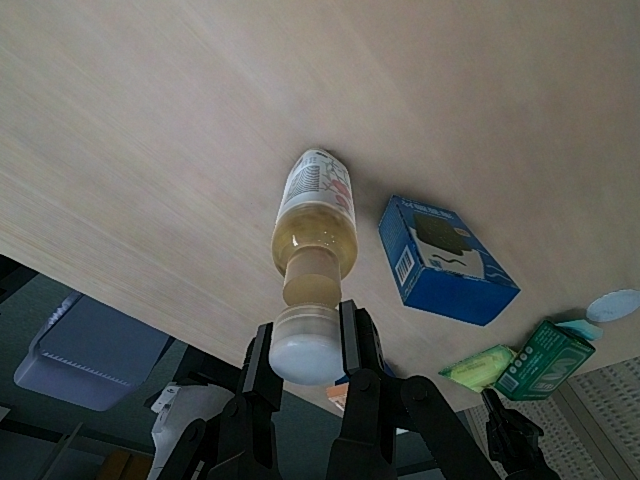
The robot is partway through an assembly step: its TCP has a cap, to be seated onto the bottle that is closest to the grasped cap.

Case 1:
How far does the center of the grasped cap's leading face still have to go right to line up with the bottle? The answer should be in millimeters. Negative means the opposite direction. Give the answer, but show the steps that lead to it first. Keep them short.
Leading end at [311, 328], bottle at [312, 295]
Gap along the axis ≈ 21.3 mm
Pushed straight on, it lands at [313, 298]
Its miss has a component of 1.2 px right
Scale that way ≈ 1.68 px/mm
Offset = 1.2 / 1.68 = 0.7 mm
So: -0.7
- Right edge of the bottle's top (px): [341, 296]
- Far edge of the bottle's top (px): [311, 314]
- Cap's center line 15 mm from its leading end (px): [310, 354]
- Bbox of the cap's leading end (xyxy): [273, 302, 350, 351]
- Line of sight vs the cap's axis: 53°
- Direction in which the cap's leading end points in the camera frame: [0.03, -0.57, 0.82]
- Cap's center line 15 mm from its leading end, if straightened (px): [310, 355]
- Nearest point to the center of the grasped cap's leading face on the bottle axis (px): [310, 326]
